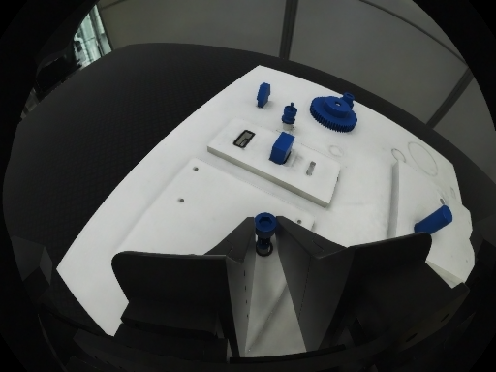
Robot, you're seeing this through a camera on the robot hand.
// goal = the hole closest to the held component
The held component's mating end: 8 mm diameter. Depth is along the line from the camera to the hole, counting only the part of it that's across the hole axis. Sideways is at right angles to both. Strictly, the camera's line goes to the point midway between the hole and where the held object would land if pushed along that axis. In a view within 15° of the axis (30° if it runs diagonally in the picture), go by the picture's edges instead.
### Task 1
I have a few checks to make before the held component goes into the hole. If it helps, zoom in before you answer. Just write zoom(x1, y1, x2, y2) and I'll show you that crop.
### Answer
zoom(210, 190, 310, 290)
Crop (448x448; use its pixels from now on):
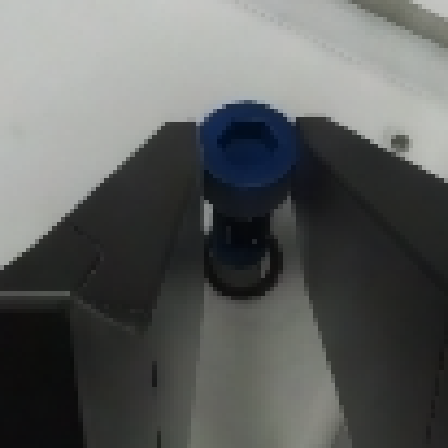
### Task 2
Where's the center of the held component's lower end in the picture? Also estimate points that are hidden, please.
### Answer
x=239, y=245
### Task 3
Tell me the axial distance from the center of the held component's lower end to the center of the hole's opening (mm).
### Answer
1.4 mm
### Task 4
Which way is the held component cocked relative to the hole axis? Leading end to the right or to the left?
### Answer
Right
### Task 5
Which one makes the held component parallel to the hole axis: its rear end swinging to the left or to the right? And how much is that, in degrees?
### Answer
Right, 9°
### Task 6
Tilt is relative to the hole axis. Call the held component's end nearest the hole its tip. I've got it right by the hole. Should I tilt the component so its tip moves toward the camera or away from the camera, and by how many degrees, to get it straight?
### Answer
Tip away from the camera, 7°
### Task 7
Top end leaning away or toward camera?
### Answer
away
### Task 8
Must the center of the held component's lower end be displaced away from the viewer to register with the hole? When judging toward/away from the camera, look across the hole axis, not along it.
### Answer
No
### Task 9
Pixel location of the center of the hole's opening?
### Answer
x=240, y=258
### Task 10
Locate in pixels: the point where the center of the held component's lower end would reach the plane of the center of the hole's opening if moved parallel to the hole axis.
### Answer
x=238, y=248
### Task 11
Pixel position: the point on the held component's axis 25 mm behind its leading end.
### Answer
x=246, y=155
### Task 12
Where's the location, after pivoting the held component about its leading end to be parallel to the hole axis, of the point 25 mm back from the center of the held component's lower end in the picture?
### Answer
x=267, y=188
